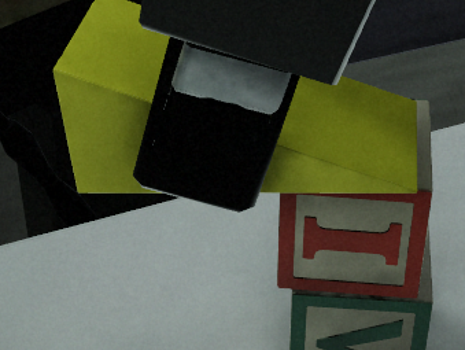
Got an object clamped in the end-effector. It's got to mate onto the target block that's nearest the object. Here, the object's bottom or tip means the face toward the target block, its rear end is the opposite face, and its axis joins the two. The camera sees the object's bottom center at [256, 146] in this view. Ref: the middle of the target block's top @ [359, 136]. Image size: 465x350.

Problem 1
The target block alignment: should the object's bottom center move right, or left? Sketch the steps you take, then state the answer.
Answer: Bottom at [256, 146], target block at [359, 136]
Gap along the axis ≈ 6.9 mm
Pushed straight on, it lands at [255, 174]
Its miss has a component of 101.3 px left
Scale that way ≈ 5.03 px/mm
Offset = 101.3 / 5.03 = 20.1 mm
Final answer: Right
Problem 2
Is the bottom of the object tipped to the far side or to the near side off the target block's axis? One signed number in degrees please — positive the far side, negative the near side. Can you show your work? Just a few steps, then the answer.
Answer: Bottom at [256, 146]
10 mm back along its center line: [251, 101]
If it were straight, that would be at [256, 103]
The difference has a component of 2.2 px to the far side
At about 3.23 px/mm, that's 2.2 / 3.23 = 0.7 mm
Its rear end leans asin(0.7 / 10) = 4° that way, so its bottom points to the near side
Final answer: -4
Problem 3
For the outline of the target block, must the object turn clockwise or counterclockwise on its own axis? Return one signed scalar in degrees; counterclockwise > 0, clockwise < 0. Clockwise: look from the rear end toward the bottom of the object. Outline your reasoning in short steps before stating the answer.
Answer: Across its bottom, its midline runs from [99, 146] to [417, 145]
Matched to the target block, that would run from [98, 148] to [417, 143]
So it's rolled about 1° clockwise
Final answer: +1
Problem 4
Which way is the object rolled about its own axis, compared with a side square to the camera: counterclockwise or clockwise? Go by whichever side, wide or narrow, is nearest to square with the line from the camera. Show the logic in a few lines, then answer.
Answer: Across its bottom, its midline runs from [99, 146] to [417, 145]
Square to the camera, that would run from [93, 165] to [414, 127]
So it's rolled about 12° clockwise
Final answer: Clockwise
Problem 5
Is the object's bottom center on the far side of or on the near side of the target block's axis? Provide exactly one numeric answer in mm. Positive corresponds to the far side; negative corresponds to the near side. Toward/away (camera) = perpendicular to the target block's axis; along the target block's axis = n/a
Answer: -13.2
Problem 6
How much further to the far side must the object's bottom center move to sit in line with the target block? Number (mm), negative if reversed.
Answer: +13.2
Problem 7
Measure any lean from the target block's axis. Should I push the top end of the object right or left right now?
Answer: Right
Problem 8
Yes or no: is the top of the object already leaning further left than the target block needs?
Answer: yes
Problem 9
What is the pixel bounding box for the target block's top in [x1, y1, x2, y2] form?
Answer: [278, 87, 434, 192]
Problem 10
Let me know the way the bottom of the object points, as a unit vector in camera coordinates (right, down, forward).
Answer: [0.05, 0.86, 0.50]
